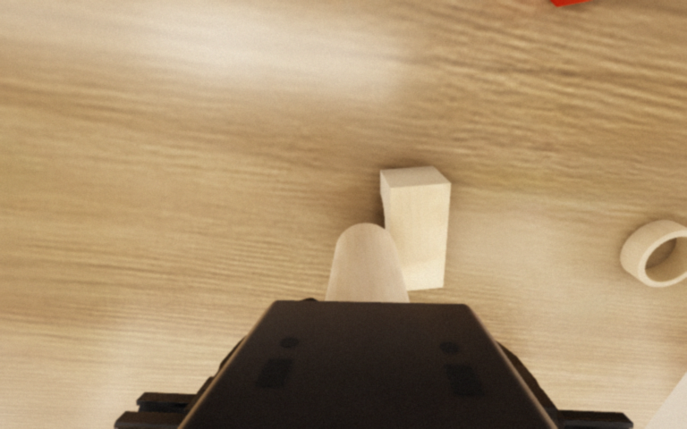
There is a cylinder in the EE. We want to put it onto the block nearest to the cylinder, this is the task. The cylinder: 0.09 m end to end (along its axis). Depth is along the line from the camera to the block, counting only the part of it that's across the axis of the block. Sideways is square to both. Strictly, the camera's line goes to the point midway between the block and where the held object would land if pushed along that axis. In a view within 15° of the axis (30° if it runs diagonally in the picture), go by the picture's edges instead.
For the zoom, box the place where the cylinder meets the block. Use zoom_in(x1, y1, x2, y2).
zoom_in(220, 90, 510, 380)
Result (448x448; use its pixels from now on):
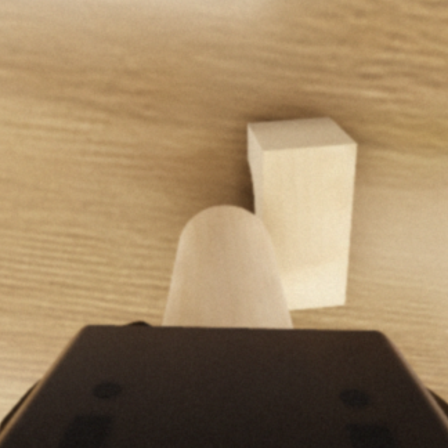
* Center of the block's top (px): [307, 234]
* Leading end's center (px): [224, 248]
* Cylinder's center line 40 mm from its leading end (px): [226, 308]
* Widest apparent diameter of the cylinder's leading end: 93 px
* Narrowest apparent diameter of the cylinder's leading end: 86 px
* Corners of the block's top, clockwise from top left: [262, 150], [357, 143], [345, 305], [263, 313]
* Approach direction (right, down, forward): [-0.07, -0.42, 0.91]
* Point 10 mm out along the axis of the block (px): [315, 249]
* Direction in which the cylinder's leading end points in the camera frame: [0.05, -0.28, 0.96]
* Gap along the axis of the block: 0.0055 m
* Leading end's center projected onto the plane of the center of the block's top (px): [222, 240]
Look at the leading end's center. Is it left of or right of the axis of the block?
Left
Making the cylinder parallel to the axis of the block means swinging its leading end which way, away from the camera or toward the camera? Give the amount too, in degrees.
Toward, 11°
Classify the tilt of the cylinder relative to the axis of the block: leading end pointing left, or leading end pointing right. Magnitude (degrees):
Right, 3°
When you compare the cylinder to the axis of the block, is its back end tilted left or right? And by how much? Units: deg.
Left, 3°
